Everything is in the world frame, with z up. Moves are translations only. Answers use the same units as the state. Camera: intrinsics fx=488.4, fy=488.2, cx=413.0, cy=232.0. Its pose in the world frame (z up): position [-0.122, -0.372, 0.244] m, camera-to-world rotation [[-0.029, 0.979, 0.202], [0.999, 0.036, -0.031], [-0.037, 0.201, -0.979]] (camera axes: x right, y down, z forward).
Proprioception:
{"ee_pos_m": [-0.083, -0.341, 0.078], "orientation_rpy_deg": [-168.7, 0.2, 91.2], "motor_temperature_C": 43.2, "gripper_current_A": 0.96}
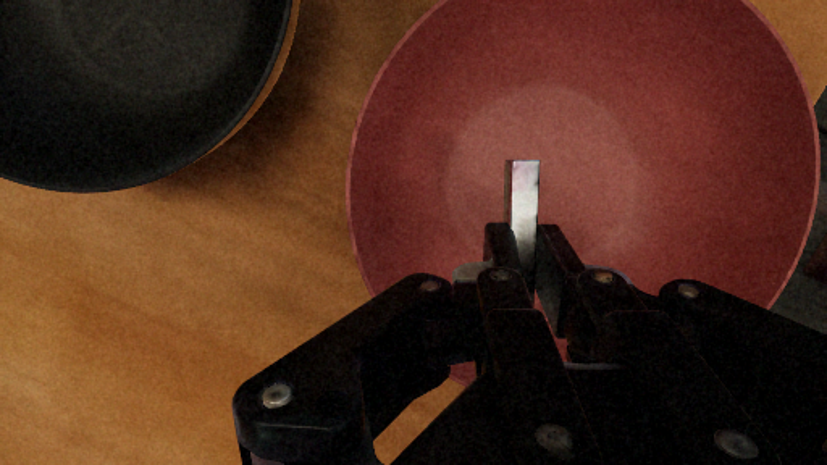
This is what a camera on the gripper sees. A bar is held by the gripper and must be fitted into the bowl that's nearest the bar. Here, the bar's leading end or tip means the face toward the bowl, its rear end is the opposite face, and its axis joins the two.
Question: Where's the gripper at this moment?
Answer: [-0.083, -0.341, 0.078]
